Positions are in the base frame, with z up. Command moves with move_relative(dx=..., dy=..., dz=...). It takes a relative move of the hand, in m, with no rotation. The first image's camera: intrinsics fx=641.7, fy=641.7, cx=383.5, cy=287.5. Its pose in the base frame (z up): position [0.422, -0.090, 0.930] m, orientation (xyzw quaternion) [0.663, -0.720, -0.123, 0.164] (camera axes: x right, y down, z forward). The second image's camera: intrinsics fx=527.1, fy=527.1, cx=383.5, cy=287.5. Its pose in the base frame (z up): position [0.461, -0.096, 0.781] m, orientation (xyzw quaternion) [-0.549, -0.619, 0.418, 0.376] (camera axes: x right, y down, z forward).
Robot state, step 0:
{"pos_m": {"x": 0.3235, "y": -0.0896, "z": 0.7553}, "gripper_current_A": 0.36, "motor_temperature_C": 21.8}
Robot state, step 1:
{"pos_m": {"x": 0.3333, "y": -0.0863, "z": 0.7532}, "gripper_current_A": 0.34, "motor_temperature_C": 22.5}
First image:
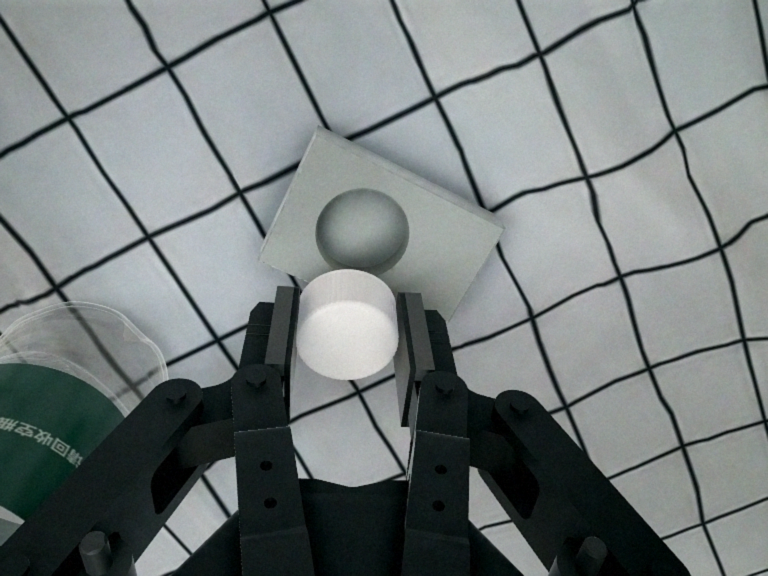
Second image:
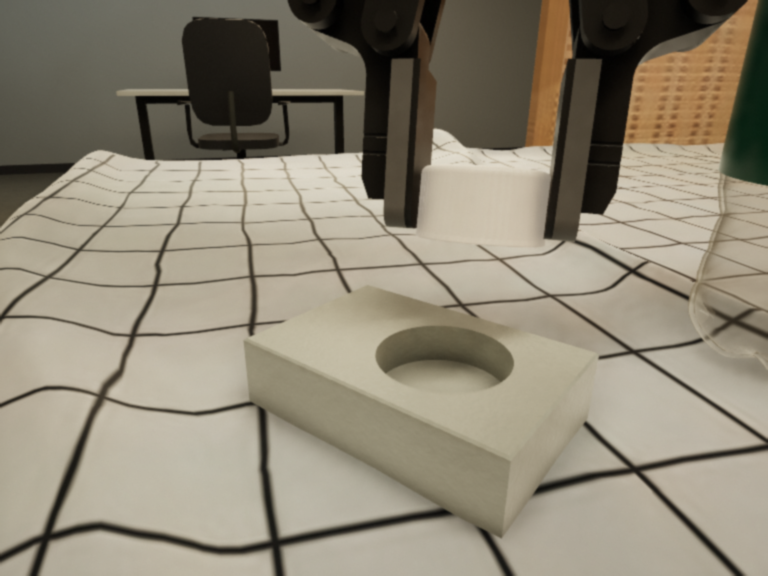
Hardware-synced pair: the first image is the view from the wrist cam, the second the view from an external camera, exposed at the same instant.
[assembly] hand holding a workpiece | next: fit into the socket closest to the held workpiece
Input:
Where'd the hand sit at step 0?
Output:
{"x": 0.3235, "y": -0.0896, "z": 0.7553}

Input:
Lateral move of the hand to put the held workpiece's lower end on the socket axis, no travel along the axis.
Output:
move_relative(dx=0.0167, dy=-0.0073, dz=0.0000)

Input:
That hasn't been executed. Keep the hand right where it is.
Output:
move_relative(dx=0.0000, dy=0.0000, dz=0.0000)
